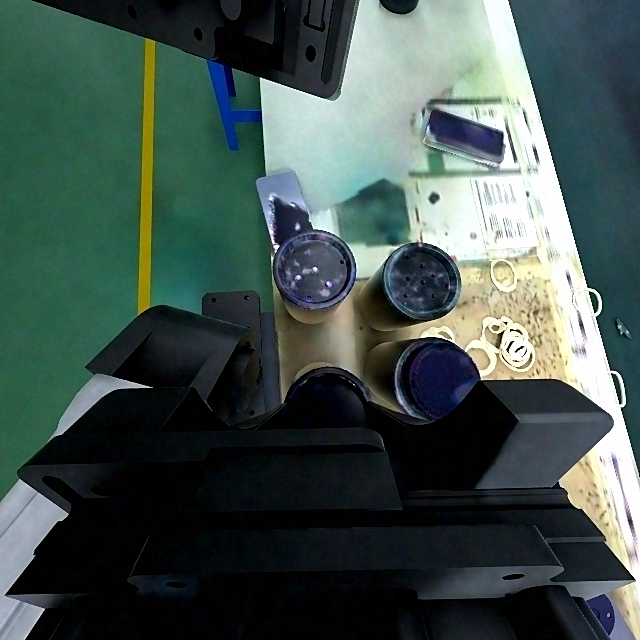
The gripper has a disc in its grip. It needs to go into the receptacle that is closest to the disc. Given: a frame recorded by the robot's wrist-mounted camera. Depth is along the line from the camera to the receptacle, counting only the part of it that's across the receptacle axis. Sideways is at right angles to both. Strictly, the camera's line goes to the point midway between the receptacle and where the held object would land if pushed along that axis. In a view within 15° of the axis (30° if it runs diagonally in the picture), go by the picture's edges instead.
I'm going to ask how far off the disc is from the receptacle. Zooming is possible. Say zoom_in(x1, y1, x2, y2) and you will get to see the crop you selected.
zoom_in(240, 320, 400, 480)
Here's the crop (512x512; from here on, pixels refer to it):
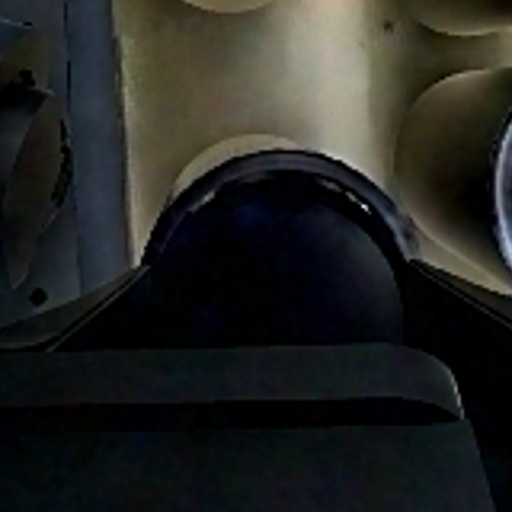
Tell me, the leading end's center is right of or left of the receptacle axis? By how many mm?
0.7 mm left
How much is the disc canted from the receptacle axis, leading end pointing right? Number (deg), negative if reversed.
4
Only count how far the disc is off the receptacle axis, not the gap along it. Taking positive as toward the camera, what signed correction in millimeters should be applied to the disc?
-2.8 mm
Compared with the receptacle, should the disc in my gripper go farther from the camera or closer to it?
It should go farther from the camera.
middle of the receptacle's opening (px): (284, 302)
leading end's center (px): (279, 297)
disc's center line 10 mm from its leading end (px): (281, 311)
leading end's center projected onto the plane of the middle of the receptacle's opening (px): (277, 291)
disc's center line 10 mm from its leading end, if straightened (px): (284, 309)
